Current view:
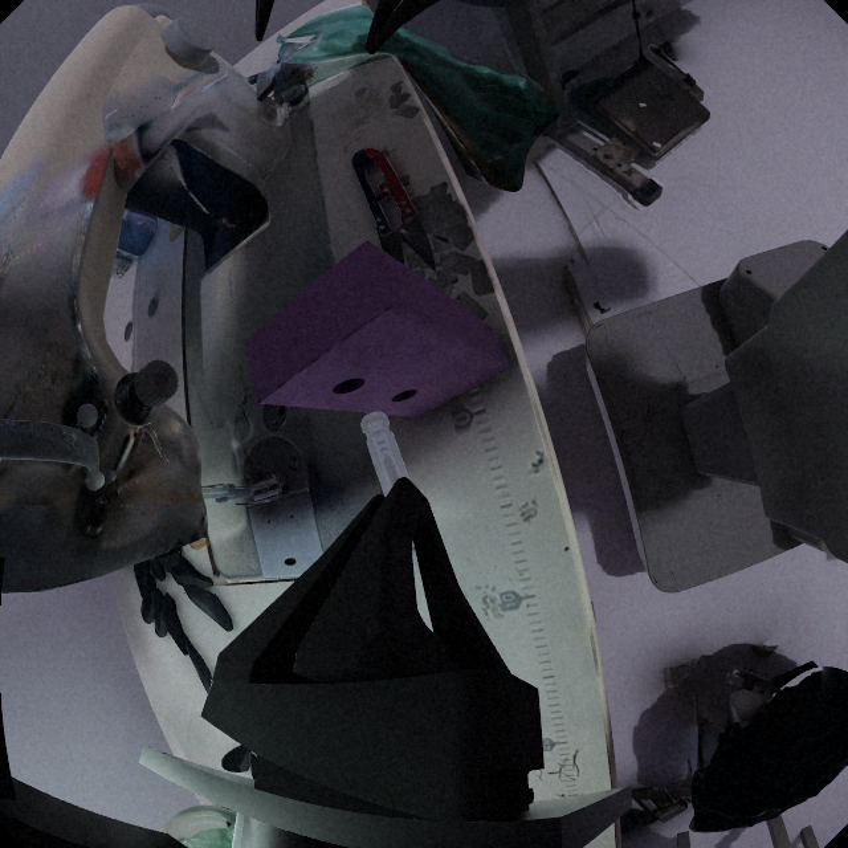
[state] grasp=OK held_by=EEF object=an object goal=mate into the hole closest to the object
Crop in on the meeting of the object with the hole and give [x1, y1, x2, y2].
[280, 330, 430, 480]
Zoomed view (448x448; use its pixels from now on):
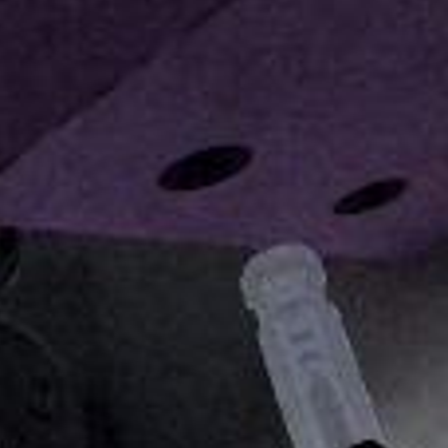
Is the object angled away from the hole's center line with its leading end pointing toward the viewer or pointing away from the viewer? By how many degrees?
away, 0.2°
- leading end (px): (274, 256)
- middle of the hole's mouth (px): (205, 168)
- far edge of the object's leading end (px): (277, 266)
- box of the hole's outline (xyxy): [157, 144, 252, 192]
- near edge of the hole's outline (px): (198, 151)
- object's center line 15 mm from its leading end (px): (314, 373)
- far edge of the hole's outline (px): (211, 185)
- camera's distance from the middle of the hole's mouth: 14.6 cm
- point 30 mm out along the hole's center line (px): (283, 402)
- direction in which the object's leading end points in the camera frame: [-0.34, -0.91, 0.22]
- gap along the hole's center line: 0.0127 m
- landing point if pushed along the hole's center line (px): (242, 161)
